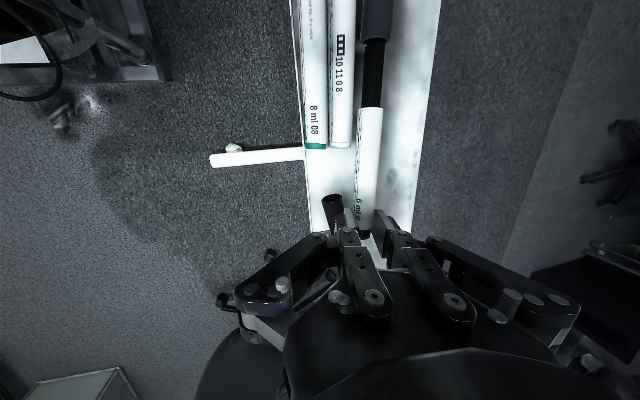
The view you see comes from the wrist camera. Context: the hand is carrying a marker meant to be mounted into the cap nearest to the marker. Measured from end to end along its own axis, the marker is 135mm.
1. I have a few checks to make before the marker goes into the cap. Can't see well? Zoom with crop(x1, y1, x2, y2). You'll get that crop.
crop(340, 20, 440, 120)
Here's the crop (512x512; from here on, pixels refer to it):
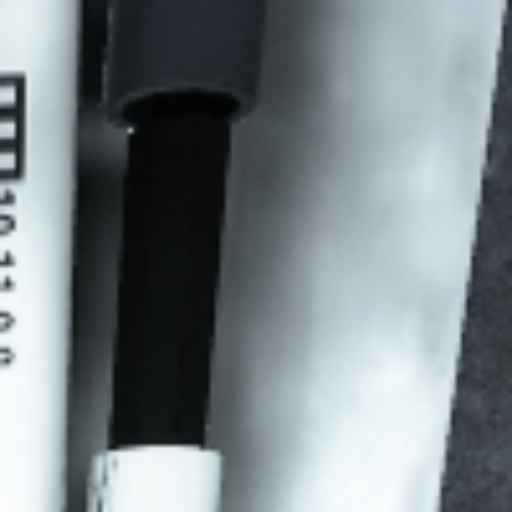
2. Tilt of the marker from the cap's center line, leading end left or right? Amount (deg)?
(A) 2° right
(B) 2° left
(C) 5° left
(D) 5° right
B
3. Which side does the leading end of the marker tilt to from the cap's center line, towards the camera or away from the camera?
away
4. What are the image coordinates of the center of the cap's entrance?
[179, 106]
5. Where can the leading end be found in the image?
[179, 139]
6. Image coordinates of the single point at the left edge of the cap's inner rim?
[119, 109]
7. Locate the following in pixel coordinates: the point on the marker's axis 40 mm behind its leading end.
[154, 470]
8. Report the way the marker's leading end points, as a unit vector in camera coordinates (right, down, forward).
[0.02, -0.97, -0.24]
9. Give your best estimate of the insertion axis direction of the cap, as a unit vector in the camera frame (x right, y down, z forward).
[0.02, -0.93, -0.38]
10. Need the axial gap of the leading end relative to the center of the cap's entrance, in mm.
4.2 mm
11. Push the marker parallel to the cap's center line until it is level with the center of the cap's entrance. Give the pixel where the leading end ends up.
[183, 99]
